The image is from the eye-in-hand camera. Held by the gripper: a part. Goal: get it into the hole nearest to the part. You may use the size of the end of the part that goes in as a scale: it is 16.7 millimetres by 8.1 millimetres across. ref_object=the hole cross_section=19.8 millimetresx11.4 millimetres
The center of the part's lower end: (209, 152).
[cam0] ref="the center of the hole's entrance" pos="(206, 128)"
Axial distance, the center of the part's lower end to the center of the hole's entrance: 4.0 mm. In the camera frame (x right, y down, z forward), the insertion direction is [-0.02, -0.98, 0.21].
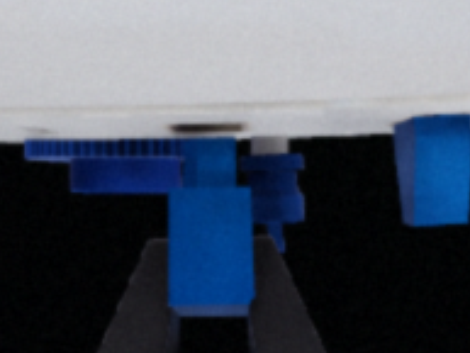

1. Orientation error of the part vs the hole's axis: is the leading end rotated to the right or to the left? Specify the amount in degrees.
0.3° right
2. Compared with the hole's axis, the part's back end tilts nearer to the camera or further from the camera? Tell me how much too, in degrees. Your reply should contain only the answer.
14.4° nearer
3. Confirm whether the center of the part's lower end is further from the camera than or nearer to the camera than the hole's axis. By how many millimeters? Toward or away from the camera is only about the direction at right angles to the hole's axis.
Can't tell exactly from this view: somewhere between 10.0 mm nearer and 12.0 mm further. A closer look or another angle would help.
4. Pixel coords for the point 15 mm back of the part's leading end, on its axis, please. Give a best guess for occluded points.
(210, 243)
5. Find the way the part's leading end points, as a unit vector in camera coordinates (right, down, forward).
[-0.01, -0.89, 0.45]
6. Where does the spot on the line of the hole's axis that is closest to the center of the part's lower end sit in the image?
(207, 152)
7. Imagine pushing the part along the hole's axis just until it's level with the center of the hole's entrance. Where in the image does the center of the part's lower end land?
(208, 128)
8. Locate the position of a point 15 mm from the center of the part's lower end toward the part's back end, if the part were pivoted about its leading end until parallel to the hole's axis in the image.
(211, 244)
